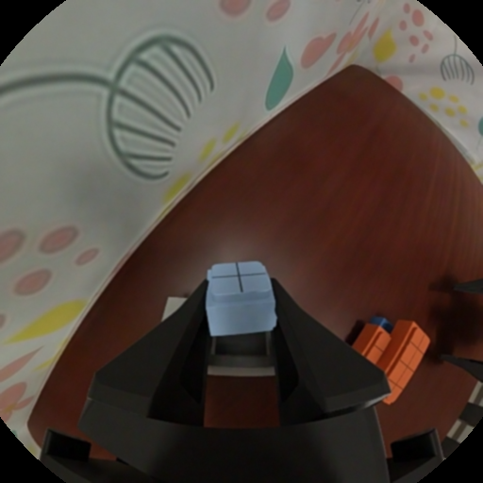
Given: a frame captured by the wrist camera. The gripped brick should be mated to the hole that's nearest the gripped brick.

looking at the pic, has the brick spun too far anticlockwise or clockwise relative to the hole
anticlockwise
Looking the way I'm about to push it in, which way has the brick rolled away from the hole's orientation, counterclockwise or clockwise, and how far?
Counterclockwise, 8°.
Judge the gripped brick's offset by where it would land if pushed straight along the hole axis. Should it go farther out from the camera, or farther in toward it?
Farther in toward the camera, 3 mm.
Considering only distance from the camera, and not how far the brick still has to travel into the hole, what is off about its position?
It is too far from the camera
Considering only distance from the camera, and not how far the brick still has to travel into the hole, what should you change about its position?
Move it closer to the camera
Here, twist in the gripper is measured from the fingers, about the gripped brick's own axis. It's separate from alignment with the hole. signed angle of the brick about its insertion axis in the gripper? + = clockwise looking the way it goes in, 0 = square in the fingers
-6°
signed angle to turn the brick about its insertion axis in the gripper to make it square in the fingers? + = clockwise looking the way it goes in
+6°
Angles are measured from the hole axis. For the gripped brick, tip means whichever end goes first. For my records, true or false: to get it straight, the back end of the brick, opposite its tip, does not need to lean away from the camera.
True
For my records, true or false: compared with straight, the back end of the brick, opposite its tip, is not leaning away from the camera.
False
